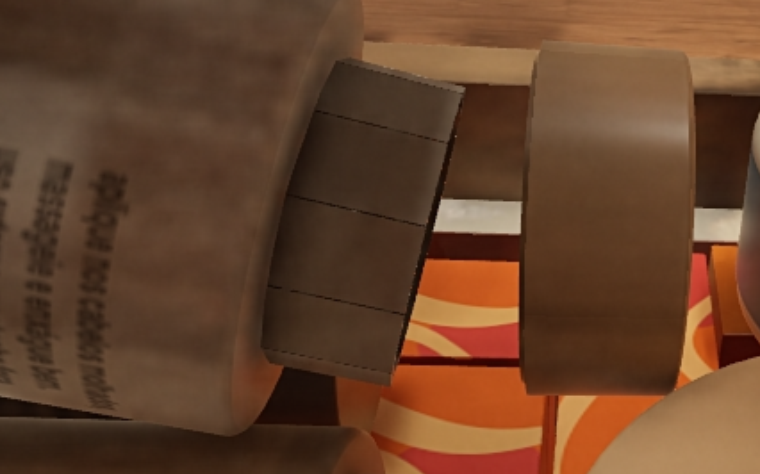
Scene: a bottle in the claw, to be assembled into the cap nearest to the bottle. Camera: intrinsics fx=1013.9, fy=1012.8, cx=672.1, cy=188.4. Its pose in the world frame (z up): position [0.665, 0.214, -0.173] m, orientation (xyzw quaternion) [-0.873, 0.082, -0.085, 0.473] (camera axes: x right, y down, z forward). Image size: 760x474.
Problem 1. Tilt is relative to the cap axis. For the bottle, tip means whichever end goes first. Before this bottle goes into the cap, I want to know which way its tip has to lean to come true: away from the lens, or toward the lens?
Toward the lens
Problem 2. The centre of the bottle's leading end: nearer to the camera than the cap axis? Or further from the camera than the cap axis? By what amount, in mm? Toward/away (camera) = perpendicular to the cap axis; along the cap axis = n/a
Can't tell exactly from this view: somewhere between 5.0 mm nearer and 12.0 mm further. A closer look or another angle would help.
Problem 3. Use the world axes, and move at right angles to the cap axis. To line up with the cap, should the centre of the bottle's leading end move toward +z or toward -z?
+z
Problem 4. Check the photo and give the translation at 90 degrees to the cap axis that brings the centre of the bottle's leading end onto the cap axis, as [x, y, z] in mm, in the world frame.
[0.2, 0.9, 2.8]
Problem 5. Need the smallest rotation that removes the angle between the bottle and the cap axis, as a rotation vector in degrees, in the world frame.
[-2, -12, 1]
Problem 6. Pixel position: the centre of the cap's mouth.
(531, 216)
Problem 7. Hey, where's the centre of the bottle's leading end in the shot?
(430, 234)
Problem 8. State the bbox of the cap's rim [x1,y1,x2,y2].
[519, 56, 541, 376]
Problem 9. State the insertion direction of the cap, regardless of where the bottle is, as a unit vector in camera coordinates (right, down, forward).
[1.00, 0.04, 0.08]
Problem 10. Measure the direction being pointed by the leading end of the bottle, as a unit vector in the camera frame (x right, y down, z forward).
[0.96, 0.23, 0.19]
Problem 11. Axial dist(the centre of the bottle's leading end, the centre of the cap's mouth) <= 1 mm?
no
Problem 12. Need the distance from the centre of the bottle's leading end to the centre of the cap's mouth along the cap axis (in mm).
13.0
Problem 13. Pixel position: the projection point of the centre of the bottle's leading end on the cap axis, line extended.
(430, 212)
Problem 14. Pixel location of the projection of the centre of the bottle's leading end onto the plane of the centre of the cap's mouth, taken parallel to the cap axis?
(531, 238)
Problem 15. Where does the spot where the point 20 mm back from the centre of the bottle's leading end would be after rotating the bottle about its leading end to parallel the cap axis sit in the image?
(271, 228)
